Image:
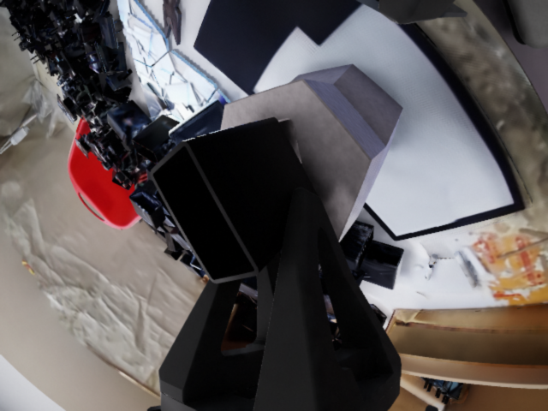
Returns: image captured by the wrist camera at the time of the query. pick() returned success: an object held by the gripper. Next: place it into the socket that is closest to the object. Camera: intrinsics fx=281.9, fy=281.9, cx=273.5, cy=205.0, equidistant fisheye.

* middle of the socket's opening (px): (278, 171)
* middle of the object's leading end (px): (279, 170)
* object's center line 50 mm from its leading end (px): (201, 218)
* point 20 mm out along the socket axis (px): (252, 183)
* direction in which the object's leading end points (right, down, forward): [0.48, -0.38, 0.79]
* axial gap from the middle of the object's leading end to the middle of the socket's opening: 3.0 mm
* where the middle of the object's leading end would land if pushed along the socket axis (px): (282, 168)
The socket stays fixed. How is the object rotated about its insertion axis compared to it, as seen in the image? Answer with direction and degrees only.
counterclockwise 16.1 degrees
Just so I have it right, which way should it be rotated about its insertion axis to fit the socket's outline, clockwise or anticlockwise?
Clockwise
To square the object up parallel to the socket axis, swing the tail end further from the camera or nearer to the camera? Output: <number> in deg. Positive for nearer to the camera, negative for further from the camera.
-0.4
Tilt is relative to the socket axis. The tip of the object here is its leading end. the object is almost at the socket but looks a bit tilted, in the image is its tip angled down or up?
its tip is angled up.
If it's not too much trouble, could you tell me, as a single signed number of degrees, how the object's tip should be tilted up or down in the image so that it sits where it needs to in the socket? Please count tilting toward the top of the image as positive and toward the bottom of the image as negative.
-3.7°
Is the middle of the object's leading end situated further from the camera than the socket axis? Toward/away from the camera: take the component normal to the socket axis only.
no
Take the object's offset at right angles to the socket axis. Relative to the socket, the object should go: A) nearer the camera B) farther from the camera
B
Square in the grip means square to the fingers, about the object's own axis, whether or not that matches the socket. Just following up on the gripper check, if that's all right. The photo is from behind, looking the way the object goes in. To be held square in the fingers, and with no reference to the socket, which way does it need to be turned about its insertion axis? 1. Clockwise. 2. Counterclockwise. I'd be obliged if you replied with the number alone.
1
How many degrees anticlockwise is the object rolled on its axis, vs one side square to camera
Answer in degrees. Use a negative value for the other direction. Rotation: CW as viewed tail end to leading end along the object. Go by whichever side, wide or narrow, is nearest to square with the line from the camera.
-3.3
